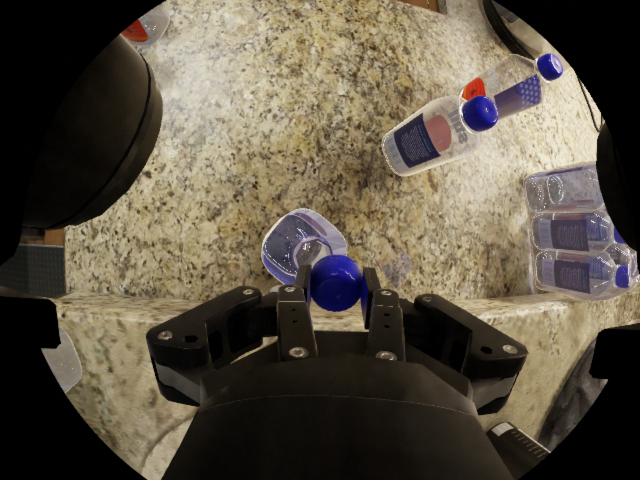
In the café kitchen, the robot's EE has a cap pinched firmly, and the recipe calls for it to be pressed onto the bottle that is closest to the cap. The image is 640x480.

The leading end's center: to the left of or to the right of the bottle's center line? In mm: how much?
9.7 mm right
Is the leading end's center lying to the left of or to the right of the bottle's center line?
right
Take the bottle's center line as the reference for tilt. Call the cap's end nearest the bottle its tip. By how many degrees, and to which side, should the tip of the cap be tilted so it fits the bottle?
11° to the left
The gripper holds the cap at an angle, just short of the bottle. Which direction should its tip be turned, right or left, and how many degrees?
Left, 11 degrees
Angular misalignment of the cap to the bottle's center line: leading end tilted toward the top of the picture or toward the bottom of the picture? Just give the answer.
up
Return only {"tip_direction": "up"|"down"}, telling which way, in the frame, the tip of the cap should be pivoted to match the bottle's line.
{"tip_direction": "down"}
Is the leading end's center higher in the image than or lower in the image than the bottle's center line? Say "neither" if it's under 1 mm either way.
lower
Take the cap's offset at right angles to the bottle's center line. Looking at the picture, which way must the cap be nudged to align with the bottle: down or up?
Up
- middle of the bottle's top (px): (315, 258)
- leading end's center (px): (335, 275)
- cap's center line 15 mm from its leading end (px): (335, 289)
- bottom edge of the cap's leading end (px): (335, 295)
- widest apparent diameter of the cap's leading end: 50 px
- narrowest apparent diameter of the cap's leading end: 42 px
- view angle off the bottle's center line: 11 deg
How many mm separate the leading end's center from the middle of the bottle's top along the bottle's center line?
Unclear from nearly end-on: about 7 to 30 mm. A look from the side would help.
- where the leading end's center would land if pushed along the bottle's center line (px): (329, 271)
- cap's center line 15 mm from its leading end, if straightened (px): (341, 279)
